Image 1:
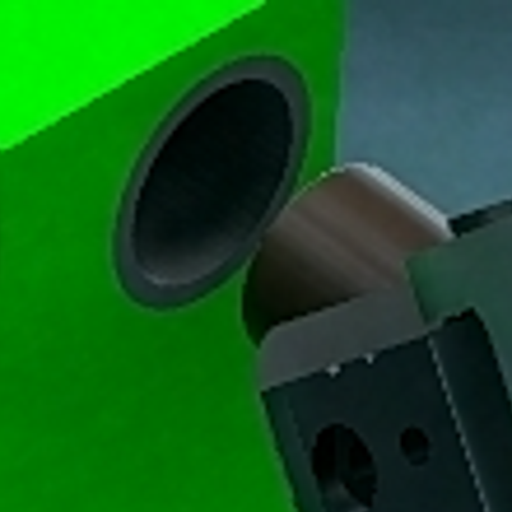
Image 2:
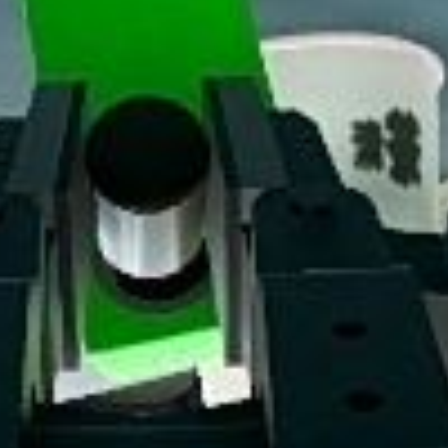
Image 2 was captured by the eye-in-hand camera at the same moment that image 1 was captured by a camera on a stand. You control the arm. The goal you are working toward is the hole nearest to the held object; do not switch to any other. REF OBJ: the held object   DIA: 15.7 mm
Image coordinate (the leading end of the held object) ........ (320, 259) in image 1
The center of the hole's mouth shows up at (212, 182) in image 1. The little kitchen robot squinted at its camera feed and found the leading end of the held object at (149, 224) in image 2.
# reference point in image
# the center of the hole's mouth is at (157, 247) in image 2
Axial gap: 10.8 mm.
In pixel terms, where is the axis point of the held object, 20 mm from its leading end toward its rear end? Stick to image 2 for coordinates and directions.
(148, 184)

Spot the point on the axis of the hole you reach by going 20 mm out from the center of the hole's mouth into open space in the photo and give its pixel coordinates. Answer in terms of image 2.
(145, 214)

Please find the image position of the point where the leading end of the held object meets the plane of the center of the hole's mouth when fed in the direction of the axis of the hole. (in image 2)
(155, 242)

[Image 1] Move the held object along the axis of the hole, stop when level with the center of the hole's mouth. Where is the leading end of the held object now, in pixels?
(212, 192)

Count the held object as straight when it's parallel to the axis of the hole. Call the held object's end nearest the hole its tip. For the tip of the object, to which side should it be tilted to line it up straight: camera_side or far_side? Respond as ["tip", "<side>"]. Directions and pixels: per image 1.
["tip", "camera_side"]

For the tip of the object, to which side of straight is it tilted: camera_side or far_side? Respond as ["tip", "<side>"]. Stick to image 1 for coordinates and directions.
["tip", "far_side"]

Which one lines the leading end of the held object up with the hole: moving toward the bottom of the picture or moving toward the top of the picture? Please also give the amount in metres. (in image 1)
0.0006 m up

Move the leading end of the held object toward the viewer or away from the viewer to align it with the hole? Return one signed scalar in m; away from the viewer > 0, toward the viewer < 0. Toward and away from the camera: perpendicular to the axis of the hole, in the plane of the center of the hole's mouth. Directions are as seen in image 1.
-0.0007

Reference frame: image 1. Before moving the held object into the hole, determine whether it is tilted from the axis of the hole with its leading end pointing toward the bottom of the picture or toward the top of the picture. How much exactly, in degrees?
3° up
